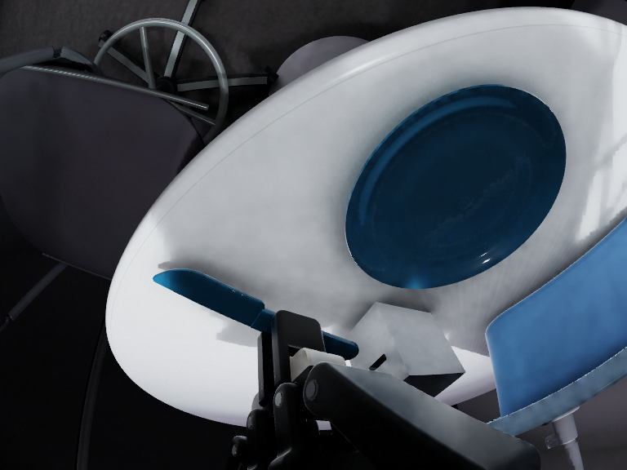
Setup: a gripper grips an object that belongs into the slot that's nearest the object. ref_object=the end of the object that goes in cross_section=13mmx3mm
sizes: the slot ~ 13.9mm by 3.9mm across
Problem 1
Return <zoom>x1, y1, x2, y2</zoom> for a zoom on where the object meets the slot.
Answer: <zoom>310, 310, 410, 410</zoom>
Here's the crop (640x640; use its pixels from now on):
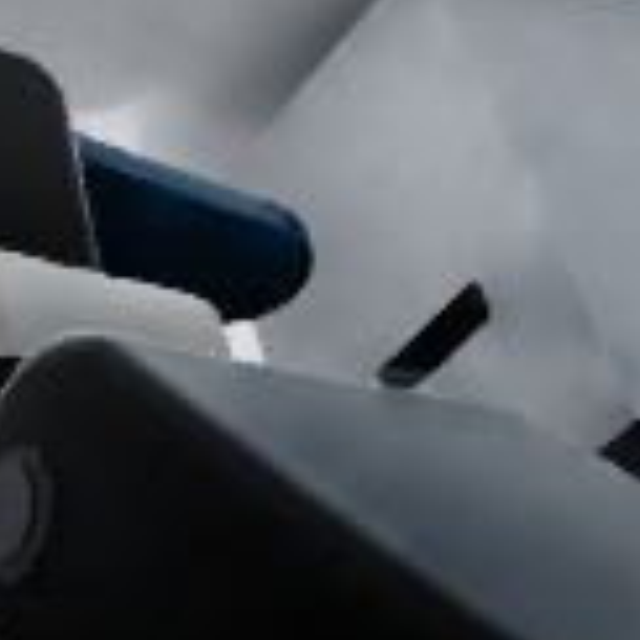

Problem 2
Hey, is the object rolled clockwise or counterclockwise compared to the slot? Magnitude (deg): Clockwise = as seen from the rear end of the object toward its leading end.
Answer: 2 deg counterclockwise

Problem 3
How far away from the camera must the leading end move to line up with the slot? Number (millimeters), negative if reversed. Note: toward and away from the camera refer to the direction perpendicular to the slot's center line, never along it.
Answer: -6.1

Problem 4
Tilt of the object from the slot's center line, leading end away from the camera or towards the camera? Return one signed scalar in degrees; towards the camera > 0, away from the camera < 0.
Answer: 3

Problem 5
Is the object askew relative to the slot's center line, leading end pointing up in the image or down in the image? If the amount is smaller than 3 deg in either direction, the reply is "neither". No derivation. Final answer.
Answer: down

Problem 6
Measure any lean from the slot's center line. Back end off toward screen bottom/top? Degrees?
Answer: Toward screen top, 11°

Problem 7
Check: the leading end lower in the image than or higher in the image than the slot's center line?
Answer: higher

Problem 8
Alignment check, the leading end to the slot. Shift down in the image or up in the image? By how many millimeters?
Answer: 4.2 mm down

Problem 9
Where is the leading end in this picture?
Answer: (295, 285)

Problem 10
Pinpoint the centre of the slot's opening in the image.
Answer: (432, 345)

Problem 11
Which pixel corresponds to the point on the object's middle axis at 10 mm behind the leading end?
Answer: (193, 251)

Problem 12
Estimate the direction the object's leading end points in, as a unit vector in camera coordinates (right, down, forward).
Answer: [0.85, 0.45, 0.28]

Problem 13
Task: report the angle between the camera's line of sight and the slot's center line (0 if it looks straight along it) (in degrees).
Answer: 48

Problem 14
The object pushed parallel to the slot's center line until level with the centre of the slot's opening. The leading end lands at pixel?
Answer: (388, 292)

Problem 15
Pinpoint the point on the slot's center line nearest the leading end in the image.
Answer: (337, 340)
